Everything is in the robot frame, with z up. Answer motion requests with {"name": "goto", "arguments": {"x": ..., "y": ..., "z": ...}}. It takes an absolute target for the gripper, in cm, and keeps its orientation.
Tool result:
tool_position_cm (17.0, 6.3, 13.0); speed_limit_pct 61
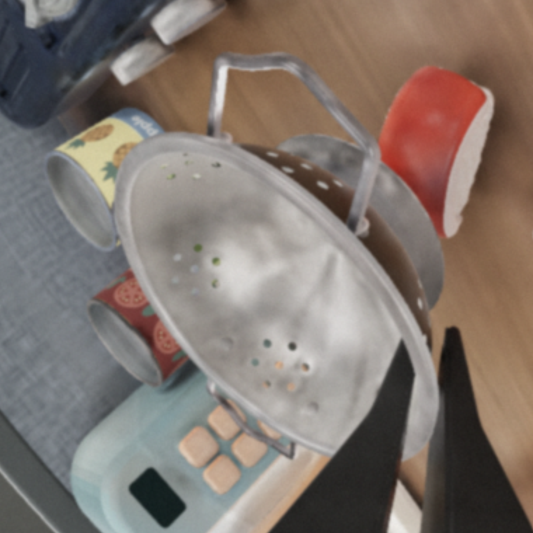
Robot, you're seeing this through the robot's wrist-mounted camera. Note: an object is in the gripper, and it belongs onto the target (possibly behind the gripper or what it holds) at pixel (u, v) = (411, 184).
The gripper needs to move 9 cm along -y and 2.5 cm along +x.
{"name": "goto", "arguments": {"x": 19.5, "y": -2.7, "z": 13.0}}

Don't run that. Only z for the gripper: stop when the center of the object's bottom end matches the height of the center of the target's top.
{"name": "goto", "arguments": {"x": 17.0, "y": 6.3, "z": 9.5}}

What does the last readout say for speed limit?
61%
